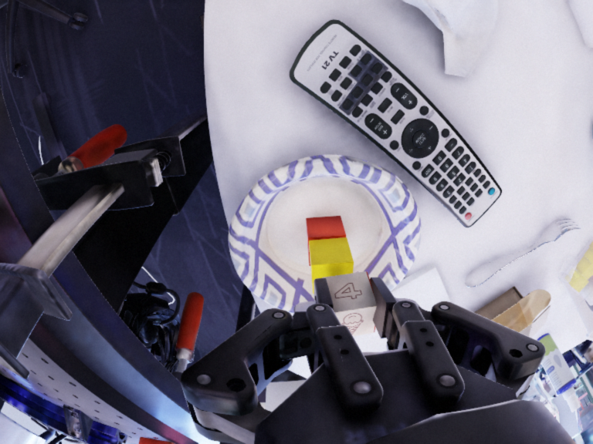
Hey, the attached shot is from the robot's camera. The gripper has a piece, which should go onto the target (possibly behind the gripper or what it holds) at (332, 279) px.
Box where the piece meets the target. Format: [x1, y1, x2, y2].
[250, 240, 390, 380]
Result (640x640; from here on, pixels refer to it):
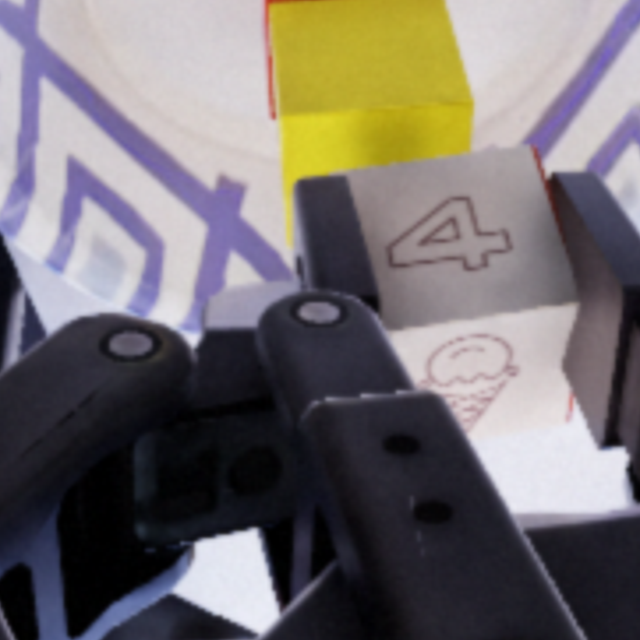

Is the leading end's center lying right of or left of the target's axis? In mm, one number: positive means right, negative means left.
6.4

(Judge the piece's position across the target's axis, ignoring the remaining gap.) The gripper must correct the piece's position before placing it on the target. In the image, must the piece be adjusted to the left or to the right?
To the left

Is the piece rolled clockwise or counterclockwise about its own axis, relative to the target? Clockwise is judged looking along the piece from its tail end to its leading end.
counterclockwise

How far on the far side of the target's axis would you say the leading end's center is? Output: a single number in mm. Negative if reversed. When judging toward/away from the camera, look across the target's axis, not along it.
-3.7

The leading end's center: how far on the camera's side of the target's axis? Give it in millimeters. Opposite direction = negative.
3.7

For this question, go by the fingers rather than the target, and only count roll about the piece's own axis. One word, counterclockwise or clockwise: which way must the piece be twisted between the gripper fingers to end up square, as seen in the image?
clockwise

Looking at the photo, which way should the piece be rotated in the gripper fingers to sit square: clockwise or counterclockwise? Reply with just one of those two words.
clockwise

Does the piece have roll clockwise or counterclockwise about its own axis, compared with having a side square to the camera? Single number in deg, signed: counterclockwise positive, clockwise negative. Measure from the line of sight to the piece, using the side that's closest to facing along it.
-8

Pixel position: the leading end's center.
[431, 225]

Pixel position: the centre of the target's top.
[378, 180]

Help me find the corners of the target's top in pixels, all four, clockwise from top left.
[279, 118], [475, 100], [467, 234], [288, 251]

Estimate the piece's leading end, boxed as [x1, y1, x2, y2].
[322, 141, 535, 299]

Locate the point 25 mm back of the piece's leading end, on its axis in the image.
[461, 361]

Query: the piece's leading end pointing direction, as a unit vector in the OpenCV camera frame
[-0.04, -0.55, 0.84]

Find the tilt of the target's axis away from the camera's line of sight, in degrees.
45 degrees

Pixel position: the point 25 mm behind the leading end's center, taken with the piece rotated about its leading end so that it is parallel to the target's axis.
[459, 361]

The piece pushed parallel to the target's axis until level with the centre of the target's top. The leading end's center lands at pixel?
[416, 155]
